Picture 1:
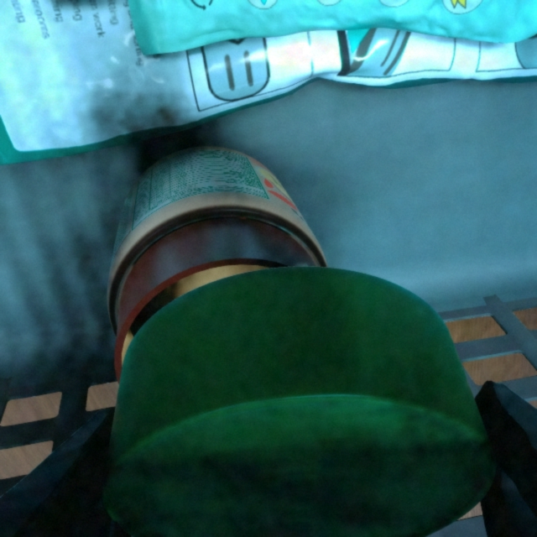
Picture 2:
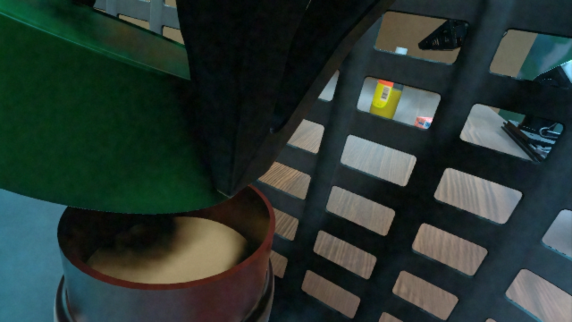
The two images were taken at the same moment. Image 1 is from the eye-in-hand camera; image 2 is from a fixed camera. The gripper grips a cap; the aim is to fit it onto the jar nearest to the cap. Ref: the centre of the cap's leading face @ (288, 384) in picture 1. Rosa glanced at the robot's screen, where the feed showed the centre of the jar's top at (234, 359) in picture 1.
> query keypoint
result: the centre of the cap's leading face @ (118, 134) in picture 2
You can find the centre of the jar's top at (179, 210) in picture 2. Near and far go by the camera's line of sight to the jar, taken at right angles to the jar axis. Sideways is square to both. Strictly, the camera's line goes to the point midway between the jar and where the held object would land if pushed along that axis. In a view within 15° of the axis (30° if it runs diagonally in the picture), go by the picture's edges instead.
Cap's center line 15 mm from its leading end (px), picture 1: (295, 453)
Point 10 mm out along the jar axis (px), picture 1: (240, 386)
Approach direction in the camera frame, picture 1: [-0.19, -0.50, 0.84]
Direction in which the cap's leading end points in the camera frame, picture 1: [-0.05, -0.68, 0.73]
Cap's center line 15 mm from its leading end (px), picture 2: (133, 76)
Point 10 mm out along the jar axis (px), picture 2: (180, 181)
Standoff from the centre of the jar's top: 24.1 mm
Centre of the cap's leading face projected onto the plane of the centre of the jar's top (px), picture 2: (123, 213)
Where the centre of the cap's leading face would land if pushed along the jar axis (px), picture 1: (267, 316)
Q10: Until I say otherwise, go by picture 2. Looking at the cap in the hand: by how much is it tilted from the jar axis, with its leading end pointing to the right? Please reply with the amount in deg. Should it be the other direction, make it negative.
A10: -15
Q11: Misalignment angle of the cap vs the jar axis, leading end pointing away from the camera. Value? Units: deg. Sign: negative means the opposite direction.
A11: -1
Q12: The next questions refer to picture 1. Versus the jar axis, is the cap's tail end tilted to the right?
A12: No
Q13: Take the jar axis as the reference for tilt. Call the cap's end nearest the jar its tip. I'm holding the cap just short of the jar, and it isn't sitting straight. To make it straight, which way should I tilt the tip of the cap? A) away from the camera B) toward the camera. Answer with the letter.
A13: A
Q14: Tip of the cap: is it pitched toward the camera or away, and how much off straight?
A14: Toward, 11°
